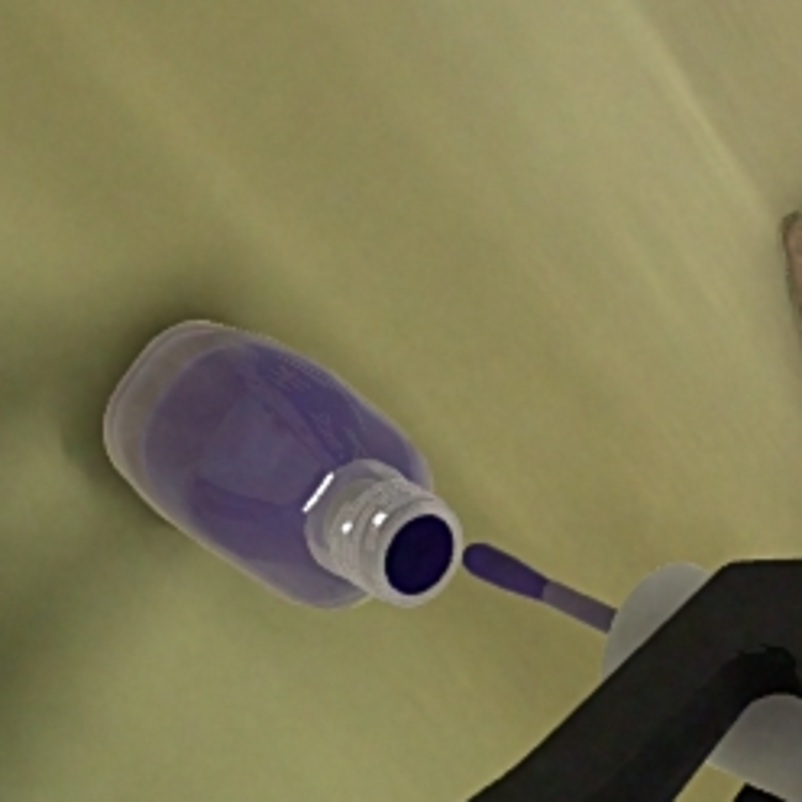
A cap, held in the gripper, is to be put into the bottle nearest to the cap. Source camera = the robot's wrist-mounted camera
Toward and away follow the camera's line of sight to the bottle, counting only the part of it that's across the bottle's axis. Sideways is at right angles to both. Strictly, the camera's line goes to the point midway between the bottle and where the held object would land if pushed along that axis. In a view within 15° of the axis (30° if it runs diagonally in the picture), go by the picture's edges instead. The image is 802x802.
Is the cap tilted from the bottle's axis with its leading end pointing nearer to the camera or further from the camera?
nearer

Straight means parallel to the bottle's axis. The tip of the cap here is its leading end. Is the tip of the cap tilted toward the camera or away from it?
toward

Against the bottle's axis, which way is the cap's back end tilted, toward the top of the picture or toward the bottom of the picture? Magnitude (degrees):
up, 4°

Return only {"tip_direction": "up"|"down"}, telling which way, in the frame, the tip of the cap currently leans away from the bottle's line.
{"tip_direction": "down"}

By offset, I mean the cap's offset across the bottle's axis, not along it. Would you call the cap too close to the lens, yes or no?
No

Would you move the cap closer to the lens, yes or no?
Yes
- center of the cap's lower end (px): (470, 555)
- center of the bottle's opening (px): (420, 555)
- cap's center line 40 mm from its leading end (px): (757, 690)
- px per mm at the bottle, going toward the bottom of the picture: 9.3
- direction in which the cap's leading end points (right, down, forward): [-0.66, -0.20, 0.72]
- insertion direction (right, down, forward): [-0.57, -0.21, 0.80]
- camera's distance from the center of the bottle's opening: 19.6 cm
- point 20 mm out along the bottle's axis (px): (532, 624)

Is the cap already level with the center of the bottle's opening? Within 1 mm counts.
yes
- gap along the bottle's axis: 0.3 mm
